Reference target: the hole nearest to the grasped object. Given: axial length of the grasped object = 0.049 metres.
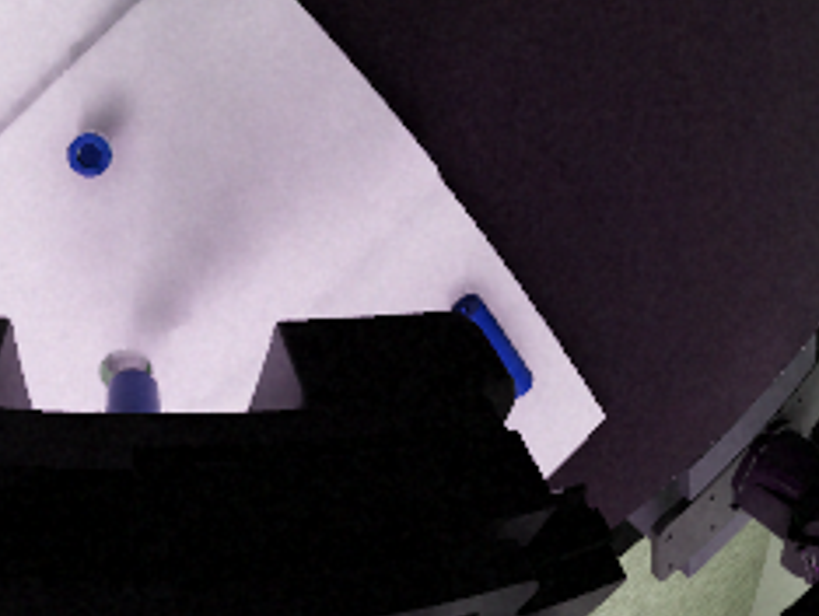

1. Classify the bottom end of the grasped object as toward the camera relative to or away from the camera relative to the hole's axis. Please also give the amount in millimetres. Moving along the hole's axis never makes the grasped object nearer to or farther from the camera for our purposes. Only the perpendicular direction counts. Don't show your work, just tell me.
toward, 3.1 mm
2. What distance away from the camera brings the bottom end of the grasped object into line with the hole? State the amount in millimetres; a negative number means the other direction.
+3.1
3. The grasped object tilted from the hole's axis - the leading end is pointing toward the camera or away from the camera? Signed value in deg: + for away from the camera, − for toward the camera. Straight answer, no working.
0
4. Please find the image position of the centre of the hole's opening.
(125, 372)
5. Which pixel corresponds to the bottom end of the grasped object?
(133, 390)
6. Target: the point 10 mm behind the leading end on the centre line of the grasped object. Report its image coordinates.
(133, 407)
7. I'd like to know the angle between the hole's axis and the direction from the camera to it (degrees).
27 degrees
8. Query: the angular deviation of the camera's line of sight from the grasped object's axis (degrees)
29 degrees
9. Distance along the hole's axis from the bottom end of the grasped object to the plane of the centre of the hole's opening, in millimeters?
Can't tell exactly at this size: probably 0 to 21 mm. A closer look would help.
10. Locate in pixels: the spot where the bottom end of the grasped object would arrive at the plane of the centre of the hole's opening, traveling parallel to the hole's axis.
(133, 364)
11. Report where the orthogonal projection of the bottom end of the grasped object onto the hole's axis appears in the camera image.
(124, 399)
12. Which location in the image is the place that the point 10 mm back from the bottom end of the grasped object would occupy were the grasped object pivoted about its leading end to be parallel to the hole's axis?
(132, 407)
